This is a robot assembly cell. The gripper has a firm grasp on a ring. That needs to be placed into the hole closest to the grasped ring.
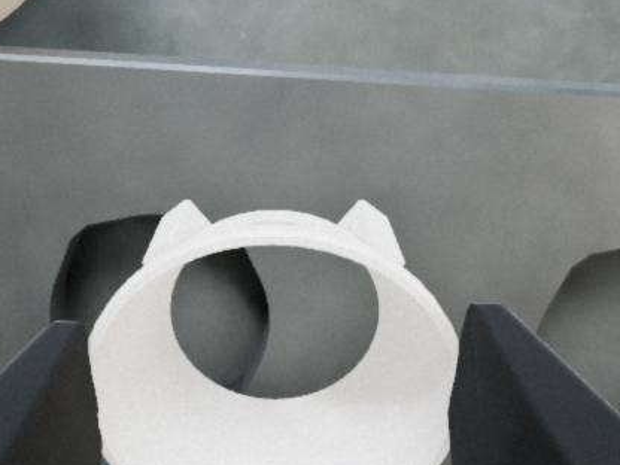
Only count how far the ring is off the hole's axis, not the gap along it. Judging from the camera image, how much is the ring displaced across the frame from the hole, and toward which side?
15.3 mm toward the right

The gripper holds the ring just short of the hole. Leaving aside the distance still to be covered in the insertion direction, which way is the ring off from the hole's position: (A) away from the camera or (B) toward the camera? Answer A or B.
B

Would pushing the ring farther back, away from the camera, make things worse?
No

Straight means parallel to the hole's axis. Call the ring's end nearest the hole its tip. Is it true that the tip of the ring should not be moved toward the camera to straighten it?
Yes

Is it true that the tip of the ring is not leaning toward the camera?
No
